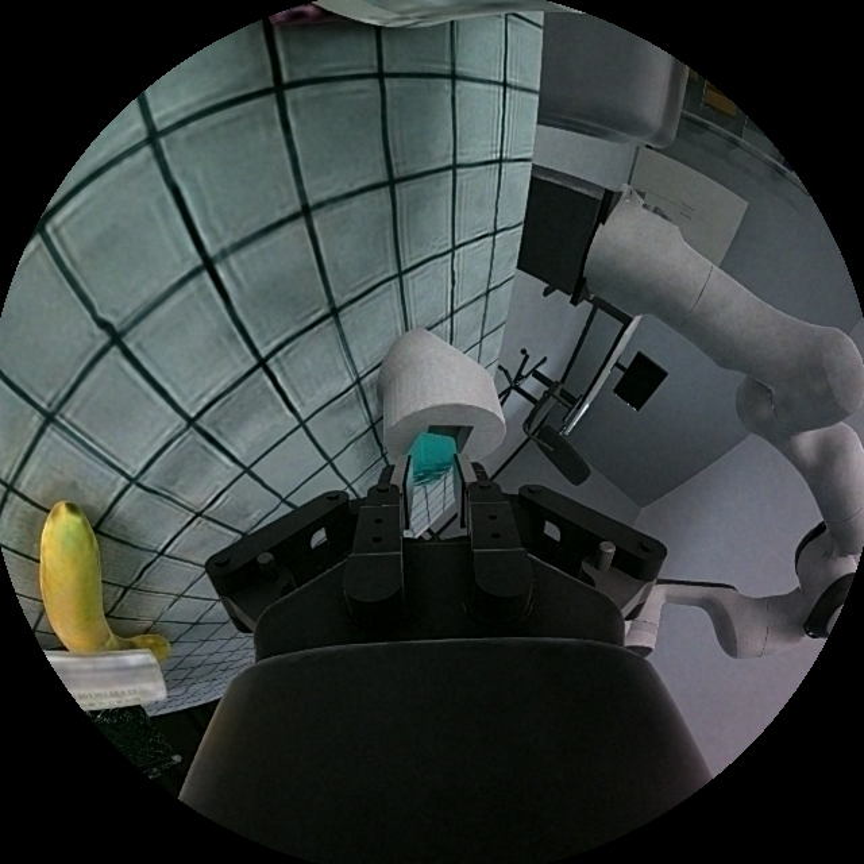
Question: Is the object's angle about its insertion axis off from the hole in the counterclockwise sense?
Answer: No.

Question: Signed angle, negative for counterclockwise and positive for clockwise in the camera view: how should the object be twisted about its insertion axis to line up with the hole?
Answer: -13.0°

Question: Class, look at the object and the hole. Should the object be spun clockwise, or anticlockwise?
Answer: anticlockwise

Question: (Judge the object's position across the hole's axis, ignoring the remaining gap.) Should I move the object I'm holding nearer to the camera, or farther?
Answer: I should move it nearer.

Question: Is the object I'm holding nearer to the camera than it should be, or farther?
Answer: It's farther than it should be.

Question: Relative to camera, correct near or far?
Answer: Near

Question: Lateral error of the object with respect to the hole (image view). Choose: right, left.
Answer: Left

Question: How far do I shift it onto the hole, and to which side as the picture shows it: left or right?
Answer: 10.3 mm to the right

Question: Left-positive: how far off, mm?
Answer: 10.3 mm

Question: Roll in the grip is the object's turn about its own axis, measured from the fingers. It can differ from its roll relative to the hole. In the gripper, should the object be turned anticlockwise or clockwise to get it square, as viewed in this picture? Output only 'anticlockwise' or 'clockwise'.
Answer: anticlockwise
